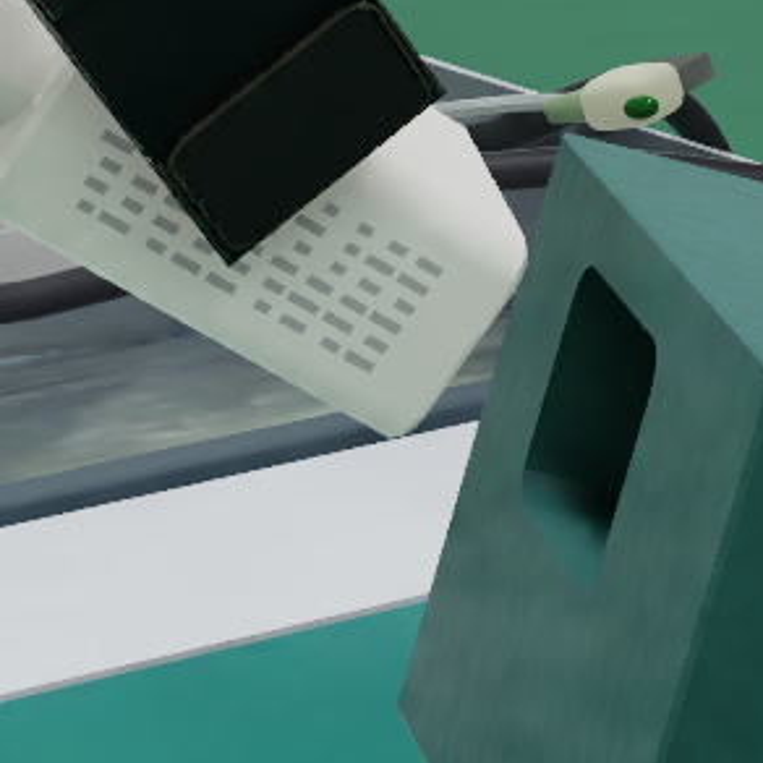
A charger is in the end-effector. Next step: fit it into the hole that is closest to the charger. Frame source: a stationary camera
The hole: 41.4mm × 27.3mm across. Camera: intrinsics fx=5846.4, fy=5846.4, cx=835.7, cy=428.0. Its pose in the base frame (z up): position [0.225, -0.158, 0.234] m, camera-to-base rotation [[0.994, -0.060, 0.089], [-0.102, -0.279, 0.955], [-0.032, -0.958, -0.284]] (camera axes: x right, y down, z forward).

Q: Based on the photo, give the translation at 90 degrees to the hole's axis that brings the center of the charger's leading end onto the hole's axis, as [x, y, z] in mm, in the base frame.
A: [-3.6, 0.0, -10.3]
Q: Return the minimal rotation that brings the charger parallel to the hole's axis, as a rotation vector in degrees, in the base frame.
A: [0, -17, -6]
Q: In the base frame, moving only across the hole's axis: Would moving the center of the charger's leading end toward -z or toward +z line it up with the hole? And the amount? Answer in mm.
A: 10.3 mm -z
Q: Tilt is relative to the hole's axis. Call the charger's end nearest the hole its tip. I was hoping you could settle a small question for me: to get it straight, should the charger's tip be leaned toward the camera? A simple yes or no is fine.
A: Yes
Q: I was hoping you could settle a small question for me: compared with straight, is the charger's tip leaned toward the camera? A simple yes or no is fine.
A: No
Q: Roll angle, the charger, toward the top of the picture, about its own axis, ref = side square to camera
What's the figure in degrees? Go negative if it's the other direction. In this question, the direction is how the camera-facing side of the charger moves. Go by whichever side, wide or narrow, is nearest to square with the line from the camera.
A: -13.9
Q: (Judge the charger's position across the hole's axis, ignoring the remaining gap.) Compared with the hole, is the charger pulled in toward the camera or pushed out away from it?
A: Pulled in
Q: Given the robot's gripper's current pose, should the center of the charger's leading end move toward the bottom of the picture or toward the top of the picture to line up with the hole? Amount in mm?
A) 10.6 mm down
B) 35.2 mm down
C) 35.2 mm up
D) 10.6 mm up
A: A
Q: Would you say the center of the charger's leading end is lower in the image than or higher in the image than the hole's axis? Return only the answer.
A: Higher
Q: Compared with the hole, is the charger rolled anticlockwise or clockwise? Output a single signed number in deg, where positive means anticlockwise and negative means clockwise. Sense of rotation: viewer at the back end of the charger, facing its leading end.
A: -7.9
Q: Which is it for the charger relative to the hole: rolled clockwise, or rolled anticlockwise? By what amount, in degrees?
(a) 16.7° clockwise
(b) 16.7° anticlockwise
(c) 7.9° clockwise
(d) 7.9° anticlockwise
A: c
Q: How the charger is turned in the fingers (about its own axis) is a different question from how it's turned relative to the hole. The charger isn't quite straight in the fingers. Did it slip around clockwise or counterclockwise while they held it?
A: It slipped around clockwise, 7.8 degrees.
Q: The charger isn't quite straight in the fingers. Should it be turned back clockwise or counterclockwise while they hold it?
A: It should be turned back counterclockwise, 7.8 degrees.
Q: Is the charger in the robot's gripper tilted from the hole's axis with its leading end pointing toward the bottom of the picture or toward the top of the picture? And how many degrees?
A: 15.1° down
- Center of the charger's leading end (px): (435, 283)
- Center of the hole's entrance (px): (586, 425)
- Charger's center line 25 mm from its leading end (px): (236, 168)
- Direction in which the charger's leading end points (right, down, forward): [0.78, 0.46, 0.44]
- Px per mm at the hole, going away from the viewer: 2.4
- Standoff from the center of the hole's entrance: 19.9 mm
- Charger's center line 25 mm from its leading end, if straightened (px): (201, 226)
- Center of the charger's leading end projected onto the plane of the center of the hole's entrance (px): (616, 327)
